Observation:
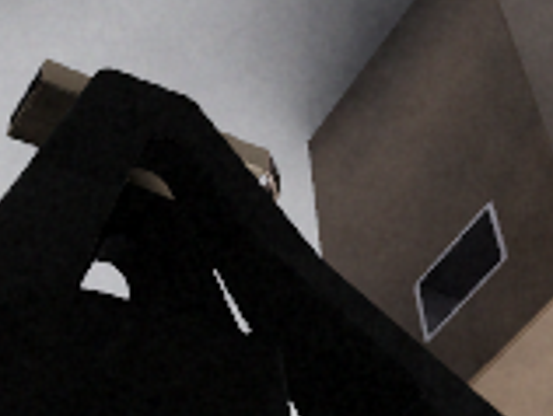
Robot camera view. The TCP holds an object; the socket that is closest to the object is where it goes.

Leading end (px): (271, 195)
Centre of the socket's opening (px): (458, 272)
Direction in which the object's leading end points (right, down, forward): [0.85, 0.37, 0.37]
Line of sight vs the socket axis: 59°
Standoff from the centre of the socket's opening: 26.7 mm
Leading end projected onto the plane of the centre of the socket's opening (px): (425, 256)
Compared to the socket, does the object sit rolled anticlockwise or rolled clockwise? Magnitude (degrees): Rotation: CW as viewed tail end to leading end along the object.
4° clockwise
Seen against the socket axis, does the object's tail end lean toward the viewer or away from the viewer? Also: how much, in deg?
1° toward
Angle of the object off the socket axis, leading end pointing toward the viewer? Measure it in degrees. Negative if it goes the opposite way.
-1
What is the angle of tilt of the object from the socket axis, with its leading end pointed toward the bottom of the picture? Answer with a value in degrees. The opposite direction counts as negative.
0
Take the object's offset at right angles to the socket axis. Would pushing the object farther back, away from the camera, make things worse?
Yes
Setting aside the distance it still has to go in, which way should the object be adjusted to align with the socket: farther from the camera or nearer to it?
Nearer
